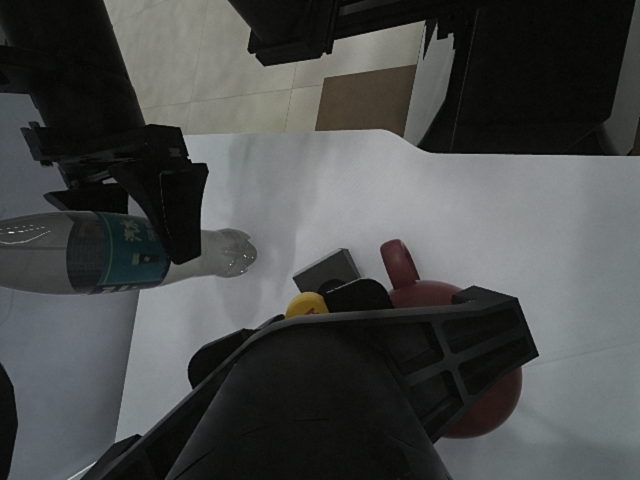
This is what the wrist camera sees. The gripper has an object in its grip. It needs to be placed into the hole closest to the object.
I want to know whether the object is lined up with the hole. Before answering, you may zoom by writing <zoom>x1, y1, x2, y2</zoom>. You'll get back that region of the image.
<zoom>230, 230, 370, 370</zoom>
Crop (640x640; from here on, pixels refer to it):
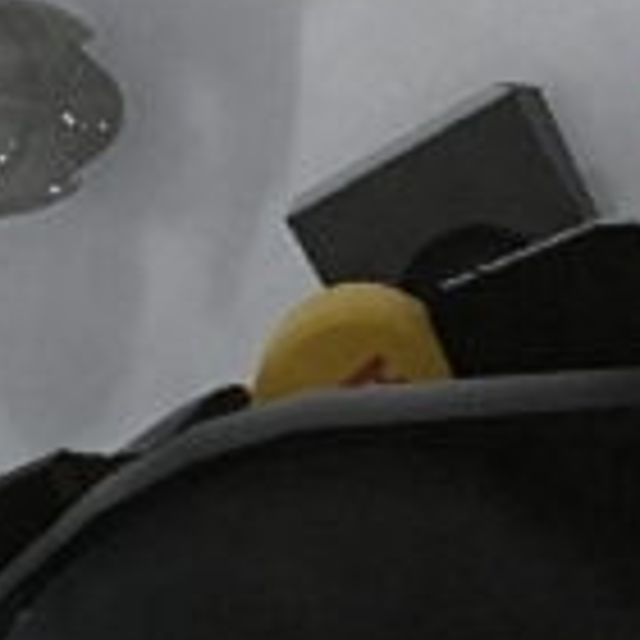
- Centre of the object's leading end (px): (360, 383)
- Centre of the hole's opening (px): (480, 310)
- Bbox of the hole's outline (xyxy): [394, 224, 566, 395]
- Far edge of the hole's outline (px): (493, 394)
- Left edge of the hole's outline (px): (395, 323)

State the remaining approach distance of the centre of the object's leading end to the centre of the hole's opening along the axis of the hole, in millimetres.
Hard to tell at this size: probably 18 to 39 mm. A closer look would settle it.
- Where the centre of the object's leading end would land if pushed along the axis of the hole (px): (364, 321)

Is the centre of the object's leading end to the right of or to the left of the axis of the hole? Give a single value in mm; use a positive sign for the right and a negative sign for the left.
-22.0

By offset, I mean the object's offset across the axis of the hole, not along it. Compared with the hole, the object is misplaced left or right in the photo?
Left

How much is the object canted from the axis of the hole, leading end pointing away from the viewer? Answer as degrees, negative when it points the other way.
+2

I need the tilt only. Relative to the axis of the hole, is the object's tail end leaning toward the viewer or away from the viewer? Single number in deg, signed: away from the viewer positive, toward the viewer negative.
-2
